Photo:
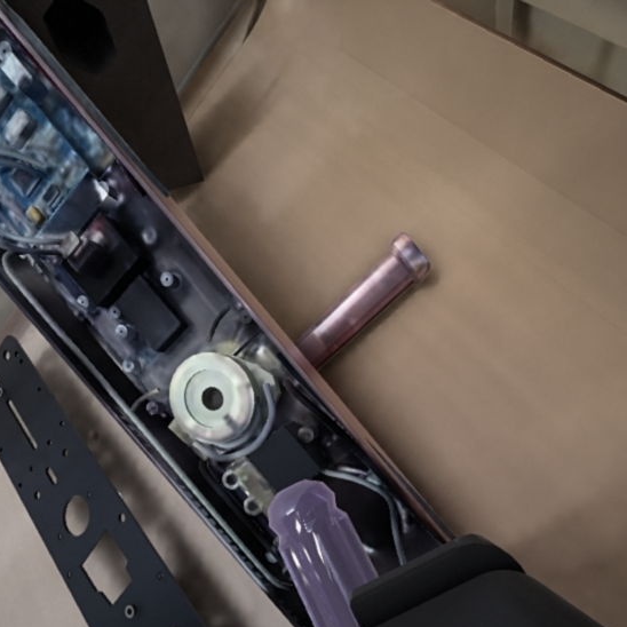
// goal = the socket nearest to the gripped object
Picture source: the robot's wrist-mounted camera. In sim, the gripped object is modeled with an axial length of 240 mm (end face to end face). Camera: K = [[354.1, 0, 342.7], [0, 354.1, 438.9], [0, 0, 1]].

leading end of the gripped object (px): (291, 487)
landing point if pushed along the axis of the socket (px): (81, 29)
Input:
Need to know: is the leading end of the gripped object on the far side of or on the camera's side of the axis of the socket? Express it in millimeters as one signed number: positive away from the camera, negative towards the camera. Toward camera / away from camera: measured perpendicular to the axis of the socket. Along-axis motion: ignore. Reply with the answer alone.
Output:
-3
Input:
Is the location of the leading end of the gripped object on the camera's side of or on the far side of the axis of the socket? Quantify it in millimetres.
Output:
camera's side, 3 mm
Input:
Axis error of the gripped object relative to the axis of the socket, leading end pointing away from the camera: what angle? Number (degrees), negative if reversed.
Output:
-6
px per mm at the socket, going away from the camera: 3.0
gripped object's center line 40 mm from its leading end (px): (348, 606)
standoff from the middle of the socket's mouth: 254 mm
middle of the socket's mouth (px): (82, 37)
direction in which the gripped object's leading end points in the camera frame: [-0.45, -0.88, 0.14]
